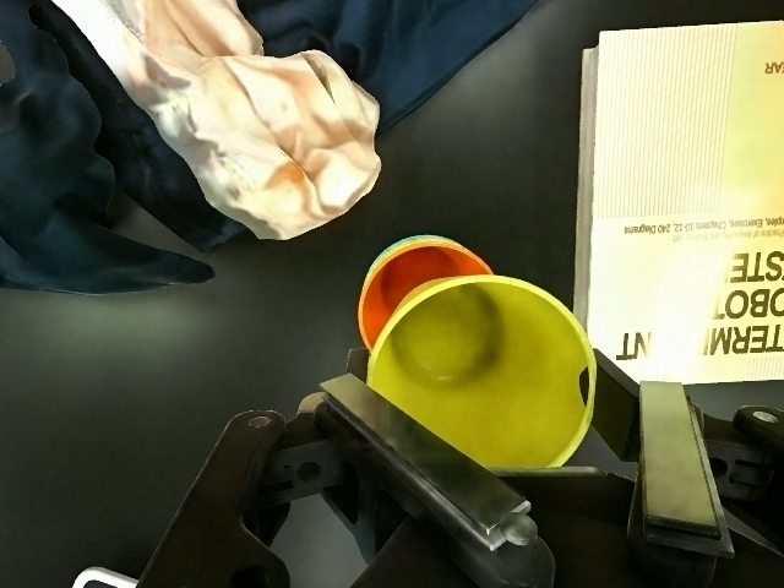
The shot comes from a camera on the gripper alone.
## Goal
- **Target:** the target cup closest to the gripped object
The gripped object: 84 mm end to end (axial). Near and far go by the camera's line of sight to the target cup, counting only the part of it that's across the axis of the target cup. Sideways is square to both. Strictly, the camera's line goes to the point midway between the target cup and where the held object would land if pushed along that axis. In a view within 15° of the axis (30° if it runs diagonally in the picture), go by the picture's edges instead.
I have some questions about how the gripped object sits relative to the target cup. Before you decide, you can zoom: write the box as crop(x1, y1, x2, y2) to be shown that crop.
crop(320, 210, 570, 460)
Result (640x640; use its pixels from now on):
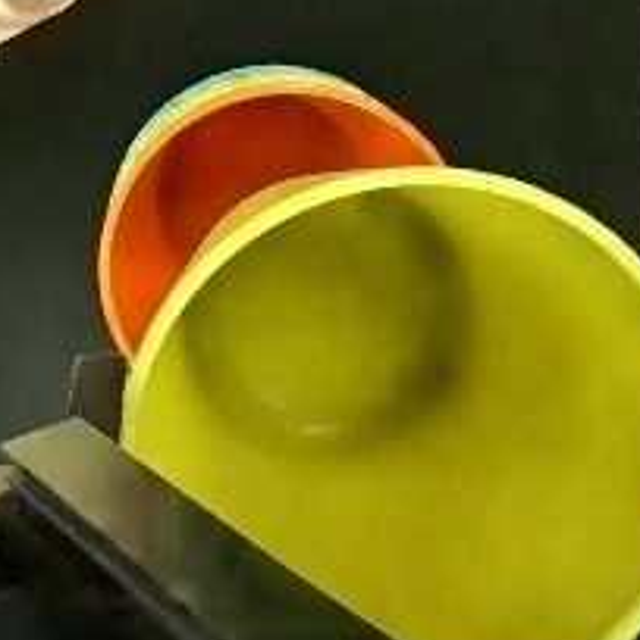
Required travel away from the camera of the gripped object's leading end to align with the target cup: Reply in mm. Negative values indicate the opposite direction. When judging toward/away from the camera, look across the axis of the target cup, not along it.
-8
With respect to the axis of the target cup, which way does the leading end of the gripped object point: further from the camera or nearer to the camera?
further
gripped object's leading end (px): (322, 311)
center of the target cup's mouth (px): (287, 270)
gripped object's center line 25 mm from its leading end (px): (342, 344)
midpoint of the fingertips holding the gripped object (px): (378, 392)
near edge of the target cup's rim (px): (220, 106)
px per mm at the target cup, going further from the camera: 4.7
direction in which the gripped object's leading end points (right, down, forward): [-0.03, -0.15, 0.99]
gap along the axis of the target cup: 8 mm
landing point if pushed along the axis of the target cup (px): (317, 300)
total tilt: 3.9 degrees
